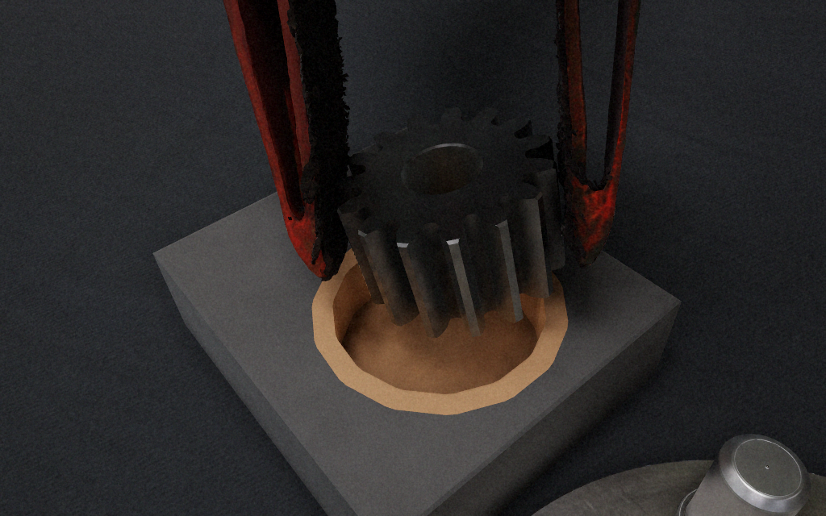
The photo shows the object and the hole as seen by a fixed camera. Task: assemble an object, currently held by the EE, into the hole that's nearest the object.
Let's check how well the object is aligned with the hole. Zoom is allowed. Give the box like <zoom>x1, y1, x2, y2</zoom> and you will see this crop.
<zoom>300, 66, 750, 516</zoom>
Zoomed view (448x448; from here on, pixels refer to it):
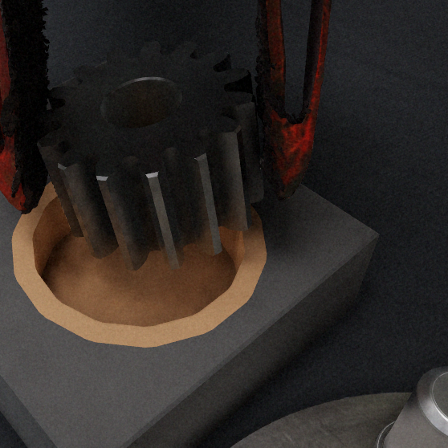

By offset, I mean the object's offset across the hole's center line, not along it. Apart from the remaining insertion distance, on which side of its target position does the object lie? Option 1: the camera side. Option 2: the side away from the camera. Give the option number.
2

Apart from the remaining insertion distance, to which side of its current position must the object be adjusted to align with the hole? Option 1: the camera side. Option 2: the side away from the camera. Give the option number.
1
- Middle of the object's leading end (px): [163, 194]
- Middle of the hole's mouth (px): [137, 236]
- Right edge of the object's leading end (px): [263, 181]
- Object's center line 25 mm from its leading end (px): [141, 102]
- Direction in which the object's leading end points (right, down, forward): [0.22, 0.71, 0.67]
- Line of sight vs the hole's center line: 41°
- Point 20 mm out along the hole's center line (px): [135, 171]
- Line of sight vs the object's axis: 46°
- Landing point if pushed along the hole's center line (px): [162, 226]
